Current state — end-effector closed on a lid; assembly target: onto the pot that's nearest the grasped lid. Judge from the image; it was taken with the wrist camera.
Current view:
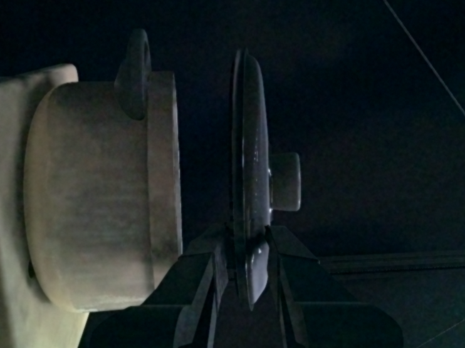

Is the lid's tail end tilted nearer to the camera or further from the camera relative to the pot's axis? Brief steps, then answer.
If it were straight, the lid would be seen about 96° from end-on
It's seen about 86° from end-on
Its tail end leans 96 - 86 = 10° nearer to the camera, so its leading end points further from the camera
Answer: Nearer
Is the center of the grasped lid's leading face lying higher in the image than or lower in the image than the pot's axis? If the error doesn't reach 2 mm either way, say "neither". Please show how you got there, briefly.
Leading end at (238, 179), pot at (178, 192)
Gap along the axis ≈ 28.6 mm
Pushed straight on, it lands at (177, 181)
Its miss has a component of 10.9 px toward the top of the picture
Scale that way ≈ 2.1 px/mm
Offset = 10.9 / 2.1 = 5.2 mm
Answer: Higher
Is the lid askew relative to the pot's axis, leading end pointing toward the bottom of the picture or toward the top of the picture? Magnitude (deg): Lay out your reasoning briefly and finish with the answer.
Leading end at (238, 179)
20 mm back along its center line: (281, 178)
If it were straight, that would be at (280, 178)
The difference has a component of 0.7 px toward the bottom of the picture
At about 2.11 px/mm, that's 0.7 / 2.11 = 0.3 mm
Its tail end leans asin(0.3 / 20) = 1° that way, so its leading end points toward the top of the picture
Answer: Up, 1 degree
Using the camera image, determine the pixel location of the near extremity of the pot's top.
(175, 194)
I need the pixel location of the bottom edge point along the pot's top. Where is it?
(183, 312)
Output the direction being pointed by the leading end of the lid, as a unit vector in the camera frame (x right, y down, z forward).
[-1.00, 0.02, 0.07]
